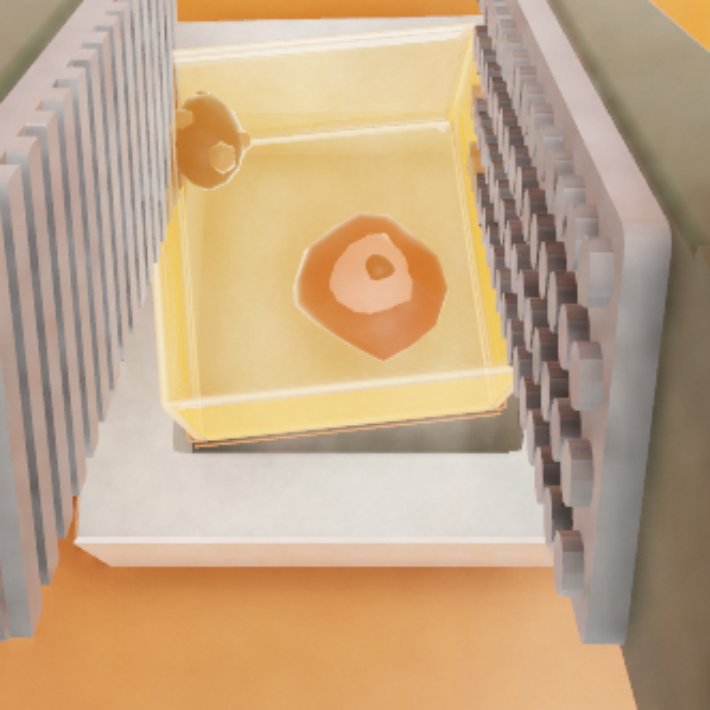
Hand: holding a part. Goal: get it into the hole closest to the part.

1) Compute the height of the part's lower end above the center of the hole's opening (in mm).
2.6 mm

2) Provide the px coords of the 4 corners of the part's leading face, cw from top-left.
(166, 141), (460, 113), (506, 416), (189, 451)

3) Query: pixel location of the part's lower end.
(330, 274)

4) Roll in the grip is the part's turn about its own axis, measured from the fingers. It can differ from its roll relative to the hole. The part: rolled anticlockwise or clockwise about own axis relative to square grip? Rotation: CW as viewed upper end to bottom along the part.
anticlockwise

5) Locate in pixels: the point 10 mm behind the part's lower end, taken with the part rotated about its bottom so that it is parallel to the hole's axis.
(320, 234)

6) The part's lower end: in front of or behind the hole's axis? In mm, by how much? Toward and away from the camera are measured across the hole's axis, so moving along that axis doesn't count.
in front, 0.5 mm

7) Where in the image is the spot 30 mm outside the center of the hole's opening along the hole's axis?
(319, 135)

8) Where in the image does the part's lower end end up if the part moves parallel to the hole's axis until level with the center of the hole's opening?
(333, 284)

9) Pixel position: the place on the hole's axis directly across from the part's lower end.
(347, 265)

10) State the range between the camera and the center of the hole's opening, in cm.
13.1 cm

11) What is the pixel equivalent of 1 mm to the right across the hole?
10.7

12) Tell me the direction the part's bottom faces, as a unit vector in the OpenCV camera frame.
[-0.02, 0.33, 0.94]

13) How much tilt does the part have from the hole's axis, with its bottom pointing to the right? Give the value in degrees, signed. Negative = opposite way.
-4

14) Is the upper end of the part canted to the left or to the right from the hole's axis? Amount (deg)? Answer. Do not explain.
right, 4°

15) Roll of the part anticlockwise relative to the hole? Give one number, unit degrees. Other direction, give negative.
7

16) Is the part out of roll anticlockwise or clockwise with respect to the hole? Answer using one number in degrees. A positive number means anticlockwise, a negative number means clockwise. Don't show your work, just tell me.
7

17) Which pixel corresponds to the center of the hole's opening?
(349, 275)
